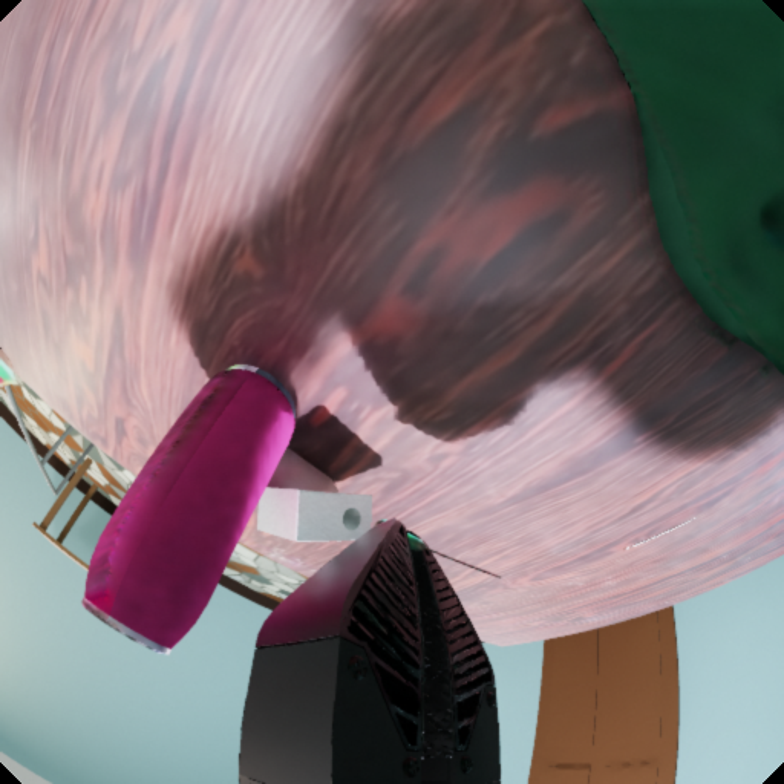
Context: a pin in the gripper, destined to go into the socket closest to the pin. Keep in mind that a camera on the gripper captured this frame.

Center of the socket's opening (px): (352, 519)
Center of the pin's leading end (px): (381, 528)
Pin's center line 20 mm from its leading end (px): (420, 546)
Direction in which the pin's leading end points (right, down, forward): [-0.58, 0.03, 0.81]
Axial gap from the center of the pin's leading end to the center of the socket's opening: 22.8 mm
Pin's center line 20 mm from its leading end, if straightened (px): (427, 533)
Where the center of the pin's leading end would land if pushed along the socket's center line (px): (340, 523)
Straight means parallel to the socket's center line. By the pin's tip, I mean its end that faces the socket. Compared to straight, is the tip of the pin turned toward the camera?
No
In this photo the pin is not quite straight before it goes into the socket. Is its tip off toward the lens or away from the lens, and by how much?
Away from the lens, 6°
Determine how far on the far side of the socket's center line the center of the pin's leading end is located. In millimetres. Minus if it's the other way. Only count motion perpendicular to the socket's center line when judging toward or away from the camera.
-5.0
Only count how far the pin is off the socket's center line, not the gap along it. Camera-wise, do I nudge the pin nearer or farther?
farther
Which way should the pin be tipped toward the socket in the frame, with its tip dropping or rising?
dropping
